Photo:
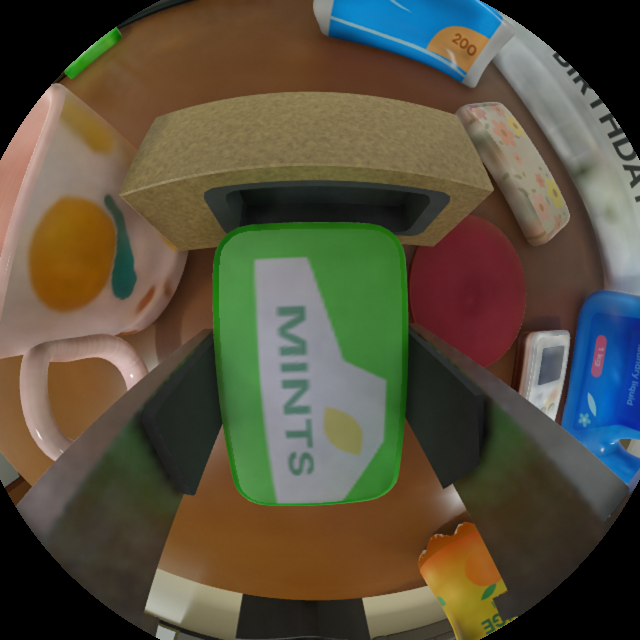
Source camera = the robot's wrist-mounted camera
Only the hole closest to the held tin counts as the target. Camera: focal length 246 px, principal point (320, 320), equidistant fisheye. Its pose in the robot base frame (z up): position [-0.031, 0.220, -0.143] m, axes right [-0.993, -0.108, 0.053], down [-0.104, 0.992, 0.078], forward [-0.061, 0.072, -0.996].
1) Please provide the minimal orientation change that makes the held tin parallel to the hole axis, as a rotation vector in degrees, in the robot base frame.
[10, 1, 0]
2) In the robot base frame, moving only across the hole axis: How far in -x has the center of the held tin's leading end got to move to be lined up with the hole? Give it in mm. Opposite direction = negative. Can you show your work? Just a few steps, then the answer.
Move right ≈ 6.0 mm, along [-0.99, -0.14, 0.06]
Move away from the camera ≈ -5.9 mm, along [-0.09, 0.22, -0.97]
x: 6.0 × -0.99 + -5.9 × -0.09 = -5.4 mm
Answer: 5.4
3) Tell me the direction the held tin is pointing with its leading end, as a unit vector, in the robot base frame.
[0.13, -0.99, -0.06]
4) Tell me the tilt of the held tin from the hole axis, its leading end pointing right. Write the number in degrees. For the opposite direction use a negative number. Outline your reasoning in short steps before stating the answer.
Leading end at (309, 230)
50 mm back along its center line: (313, 399)
If it were straight, that would be at (313, 407)
The difference has a component of 1.6 px left
At about 3.57 px/mm, that's 1.6 / 3.57 = 0.4 mm
Its back end leans asin(0.4 / 50) = 0° that way
Answer: 0
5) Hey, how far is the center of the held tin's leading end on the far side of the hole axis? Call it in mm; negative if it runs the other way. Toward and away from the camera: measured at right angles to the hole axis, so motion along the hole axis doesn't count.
5.9
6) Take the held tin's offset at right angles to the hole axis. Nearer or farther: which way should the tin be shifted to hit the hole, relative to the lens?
Nearer
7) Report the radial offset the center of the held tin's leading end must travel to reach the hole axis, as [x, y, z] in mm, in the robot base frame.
[-5.4, -2.1, 6.1]
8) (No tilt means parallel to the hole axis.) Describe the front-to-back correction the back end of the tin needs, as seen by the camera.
Leaning toward the camera
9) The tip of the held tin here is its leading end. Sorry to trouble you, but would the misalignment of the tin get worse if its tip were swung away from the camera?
No
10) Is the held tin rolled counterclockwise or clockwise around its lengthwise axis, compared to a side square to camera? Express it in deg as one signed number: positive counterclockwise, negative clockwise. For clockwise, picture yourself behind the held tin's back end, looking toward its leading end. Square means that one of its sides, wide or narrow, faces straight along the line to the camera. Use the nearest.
-1
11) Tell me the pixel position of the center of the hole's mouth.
(329, 210)
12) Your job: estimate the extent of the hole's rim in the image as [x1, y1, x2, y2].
[221, 192, 435, 232]
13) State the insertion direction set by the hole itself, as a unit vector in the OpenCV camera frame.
[-0.03, -0.99, 0.15]
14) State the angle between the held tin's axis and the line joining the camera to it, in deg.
71 degrees
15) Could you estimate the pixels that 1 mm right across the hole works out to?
3.6
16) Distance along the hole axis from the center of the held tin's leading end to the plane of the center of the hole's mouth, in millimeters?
3.0 mm
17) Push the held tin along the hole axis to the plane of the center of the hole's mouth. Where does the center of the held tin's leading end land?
(308, 222)
